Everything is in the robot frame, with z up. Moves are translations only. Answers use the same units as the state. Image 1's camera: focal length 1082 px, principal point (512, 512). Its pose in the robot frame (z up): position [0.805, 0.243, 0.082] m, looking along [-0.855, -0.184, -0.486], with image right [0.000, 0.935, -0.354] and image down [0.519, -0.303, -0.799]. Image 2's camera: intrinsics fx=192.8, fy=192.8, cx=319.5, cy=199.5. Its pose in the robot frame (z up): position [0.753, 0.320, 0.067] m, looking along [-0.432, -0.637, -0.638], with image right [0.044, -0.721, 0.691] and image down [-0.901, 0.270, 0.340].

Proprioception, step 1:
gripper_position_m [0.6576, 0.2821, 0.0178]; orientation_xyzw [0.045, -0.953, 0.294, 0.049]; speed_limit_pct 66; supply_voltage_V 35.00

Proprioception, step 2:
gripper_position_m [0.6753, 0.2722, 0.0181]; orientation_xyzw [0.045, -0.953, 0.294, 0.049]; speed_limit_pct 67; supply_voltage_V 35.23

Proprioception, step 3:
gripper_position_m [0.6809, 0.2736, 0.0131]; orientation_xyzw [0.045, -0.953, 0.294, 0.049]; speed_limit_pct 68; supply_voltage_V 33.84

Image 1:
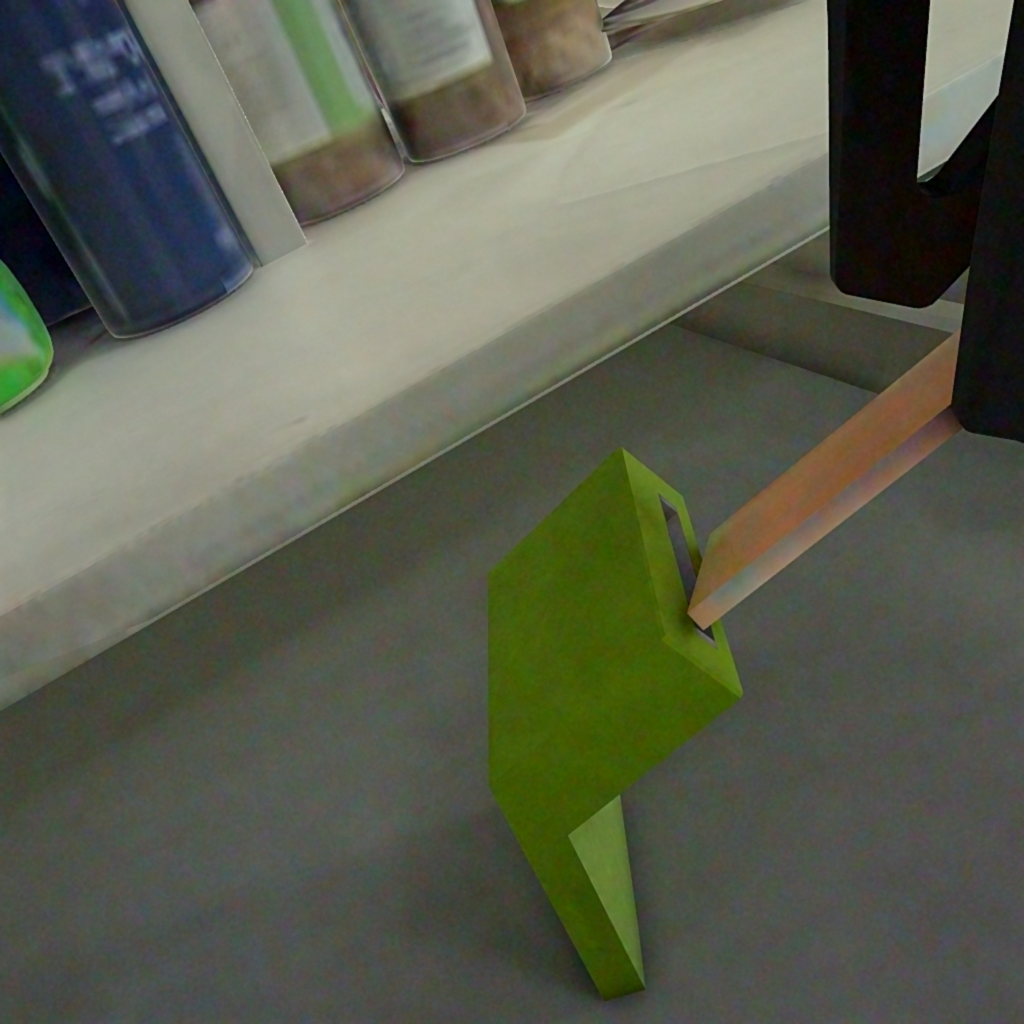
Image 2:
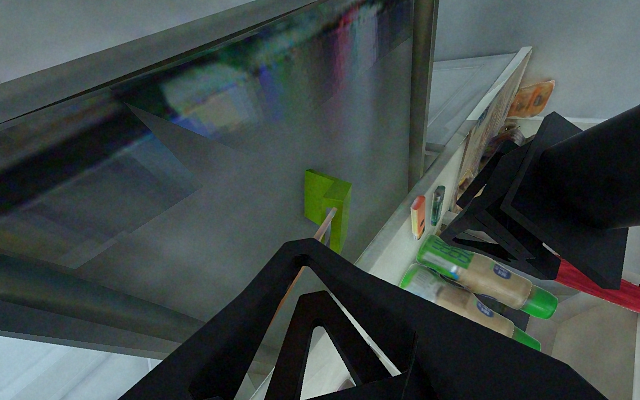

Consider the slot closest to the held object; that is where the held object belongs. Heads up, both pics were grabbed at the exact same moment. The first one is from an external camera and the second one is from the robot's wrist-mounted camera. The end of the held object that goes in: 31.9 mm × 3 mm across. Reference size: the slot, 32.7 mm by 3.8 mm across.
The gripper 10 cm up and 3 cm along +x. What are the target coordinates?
[0.7109, 0.2736, 0.1131]
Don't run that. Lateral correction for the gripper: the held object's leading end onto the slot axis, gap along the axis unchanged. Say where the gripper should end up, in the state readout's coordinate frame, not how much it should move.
[0.6758, 0.2731, 0.0138]
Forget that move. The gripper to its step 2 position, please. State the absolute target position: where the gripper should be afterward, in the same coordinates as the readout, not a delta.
[0.6753, 0.2722, 0.0181]
